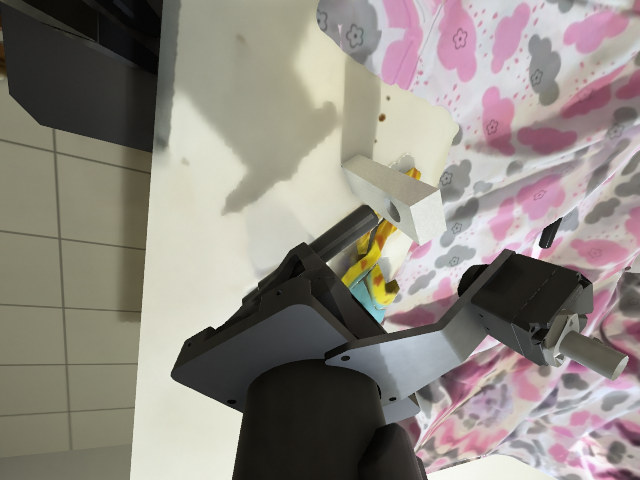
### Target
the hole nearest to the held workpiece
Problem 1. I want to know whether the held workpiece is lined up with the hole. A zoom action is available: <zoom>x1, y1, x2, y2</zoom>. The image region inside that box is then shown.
<zoom>290, 120, 440, 270</zoom>
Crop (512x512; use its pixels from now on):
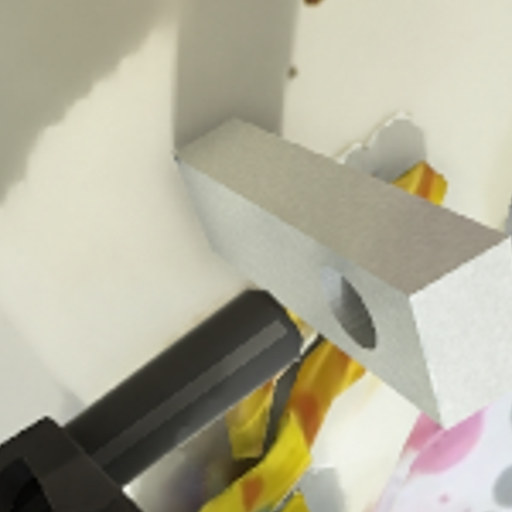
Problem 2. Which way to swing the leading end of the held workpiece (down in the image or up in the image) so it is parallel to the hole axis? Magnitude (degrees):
6° down
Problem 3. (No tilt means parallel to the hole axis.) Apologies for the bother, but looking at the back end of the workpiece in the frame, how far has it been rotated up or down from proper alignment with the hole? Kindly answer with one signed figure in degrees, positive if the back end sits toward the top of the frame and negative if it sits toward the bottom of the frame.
-6°
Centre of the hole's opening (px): (347, 309)
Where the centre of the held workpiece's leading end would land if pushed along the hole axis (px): (334, 284)
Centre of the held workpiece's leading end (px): (283, 314)
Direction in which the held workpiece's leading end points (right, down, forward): [0.80, -0.60, -0.11]
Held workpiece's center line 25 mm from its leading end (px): (189, 384)
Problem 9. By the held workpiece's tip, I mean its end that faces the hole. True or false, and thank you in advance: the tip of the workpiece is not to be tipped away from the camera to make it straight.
False
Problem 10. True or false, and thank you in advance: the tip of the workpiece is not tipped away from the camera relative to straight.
True
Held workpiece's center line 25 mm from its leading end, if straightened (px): (183, 373)
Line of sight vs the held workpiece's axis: 83°
